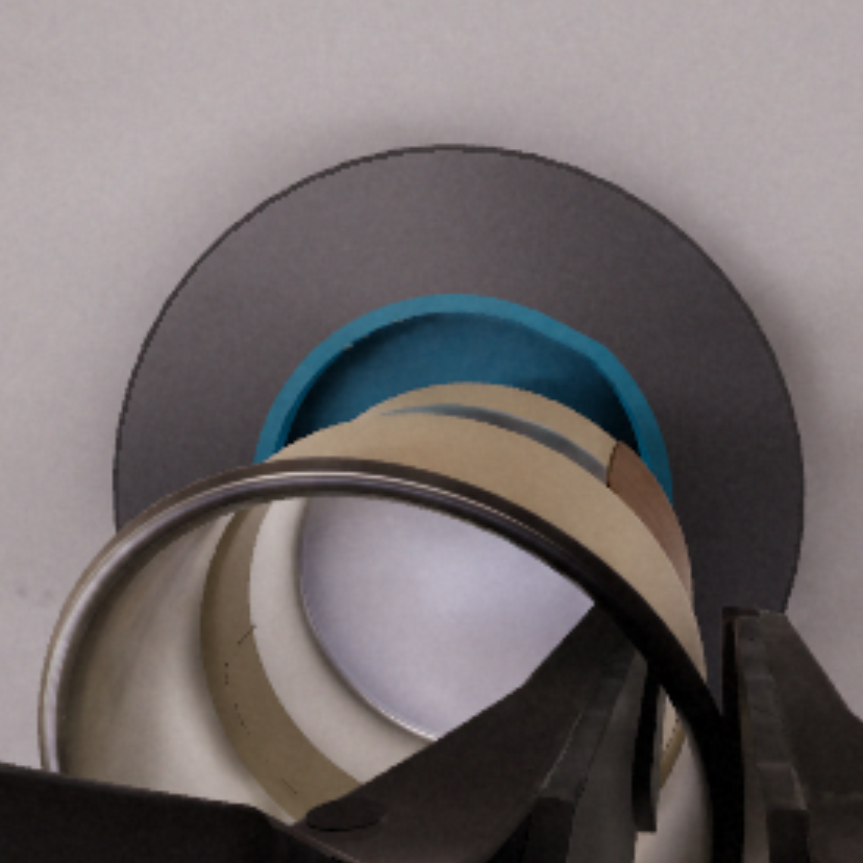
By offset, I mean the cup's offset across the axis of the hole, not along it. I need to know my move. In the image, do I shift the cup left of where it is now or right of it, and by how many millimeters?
Left of it, 4.1 mm
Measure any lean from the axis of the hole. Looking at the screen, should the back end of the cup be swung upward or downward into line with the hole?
upward
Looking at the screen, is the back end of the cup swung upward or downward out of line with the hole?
downward
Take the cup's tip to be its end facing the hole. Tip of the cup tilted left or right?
Right
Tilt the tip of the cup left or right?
Left
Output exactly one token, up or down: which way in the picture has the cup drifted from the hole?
down
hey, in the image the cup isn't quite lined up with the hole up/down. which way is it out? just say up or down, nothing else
down
